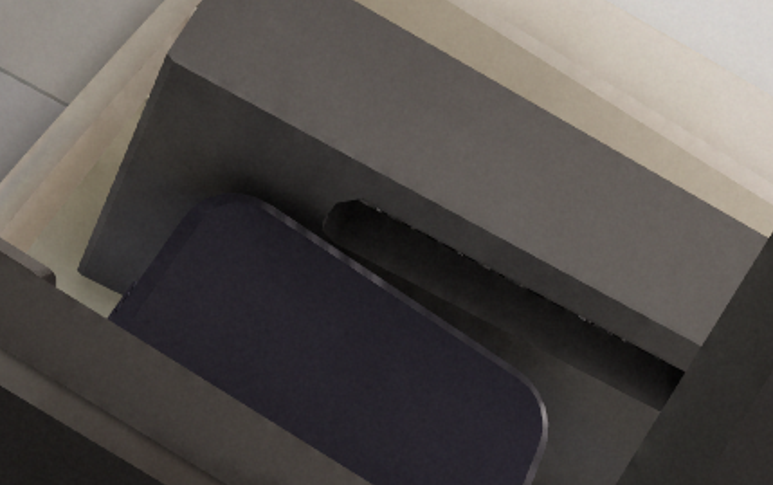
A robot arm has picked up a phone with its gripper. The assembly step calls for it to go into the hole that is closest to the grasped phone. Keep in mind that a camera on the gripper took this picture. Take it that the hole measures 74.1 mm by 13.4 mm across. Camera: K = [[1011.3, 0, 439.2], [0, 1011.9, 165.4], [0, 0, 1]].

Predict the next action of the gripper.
Swing the phone's back end 9° right and 9° closer to the camera, pivoting on its leading end. Roll it 3° counterclockwise, as seen from its back end. Move the phone 22 mm right. Then slide it straight in.
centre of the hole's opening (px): (523, 314)
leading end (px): (390, 291)
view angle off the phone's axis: 65°
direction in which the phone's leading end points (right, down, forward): [0.40, -0.74, 0.53]
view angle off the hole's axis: 55°
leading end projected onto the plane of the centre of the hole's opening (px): (396, 274)
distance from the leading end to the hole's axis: 22 mm
